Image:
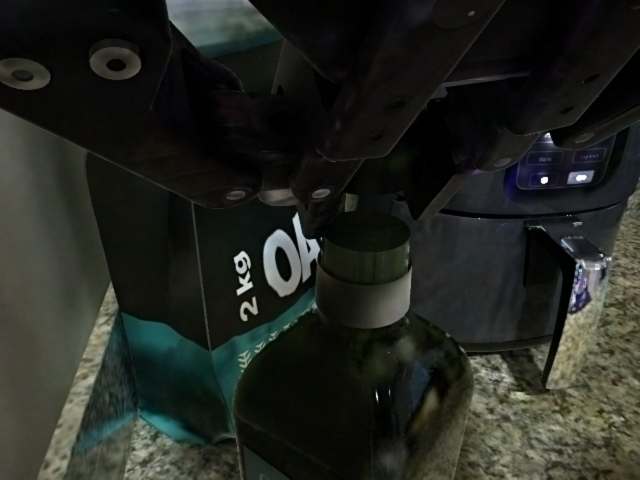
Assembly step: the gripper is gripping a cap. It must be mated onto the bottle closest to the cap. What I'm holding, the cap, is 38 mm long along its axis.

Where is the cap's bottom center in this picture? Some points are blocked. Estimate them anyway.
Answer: (370, 170)
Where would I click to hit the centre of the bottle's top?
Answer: (366, 229)
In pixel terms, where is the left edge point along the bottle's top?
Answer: (322, 227)
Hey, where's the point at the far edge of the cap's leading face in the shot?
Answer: (371, 149)
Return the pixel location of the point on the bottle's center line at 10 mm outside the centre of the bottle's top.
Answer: (367, 200)
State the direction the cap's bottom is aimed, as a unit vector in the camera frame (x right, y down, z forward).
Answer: [0.06, 0.83, 0.55]
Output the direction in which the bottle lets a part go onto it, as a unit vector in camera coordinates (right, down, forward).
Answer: [-0.01, 0.87, 0.50]
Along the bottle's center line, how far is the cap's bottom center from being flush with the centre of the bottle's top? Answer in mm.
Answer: 20 mm
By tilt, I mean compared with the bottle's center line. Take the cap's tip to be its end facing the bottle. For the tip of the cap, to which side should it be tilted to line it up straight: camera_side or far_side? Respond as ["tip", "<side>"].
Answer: ["tip", "camera_side"]
